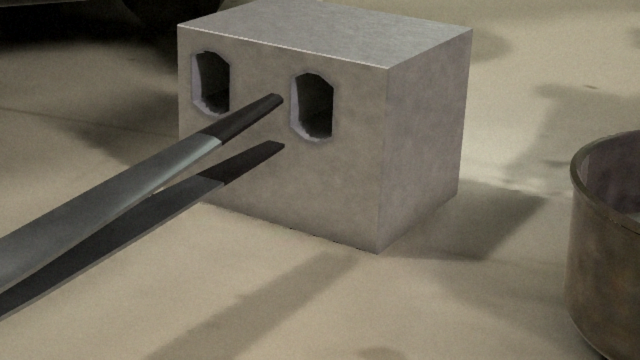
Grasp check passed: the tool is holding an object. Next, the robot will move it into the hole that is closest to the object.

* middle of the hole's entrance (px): [311, 107]
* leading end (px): [276, 121]
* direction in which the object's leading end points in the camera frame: [0.53, -0.37, 0.77]
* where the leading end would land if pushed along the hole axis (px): [303, 108]
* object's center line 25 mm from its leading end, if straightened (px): [220, 147]
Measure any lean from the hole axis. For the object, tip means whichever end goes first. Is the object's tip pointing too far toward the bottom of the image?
No
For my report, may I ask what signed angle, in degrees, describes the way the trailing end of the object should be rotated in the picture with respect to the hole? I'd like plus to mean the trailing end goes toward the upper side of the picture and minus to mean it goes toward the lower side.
+3°
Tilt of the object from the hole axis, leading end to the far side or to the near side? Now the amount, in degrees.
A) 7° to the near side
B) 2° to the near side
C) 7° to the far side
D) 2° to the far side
B
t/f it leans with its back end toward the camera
false
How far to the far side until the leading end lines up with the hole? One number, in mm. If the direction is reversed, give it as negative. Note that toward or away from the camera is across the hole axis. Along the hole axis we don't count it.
-2.6
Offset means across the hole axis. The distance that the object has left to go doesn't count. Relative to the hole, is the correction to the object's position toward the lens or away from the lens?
Toward the lens
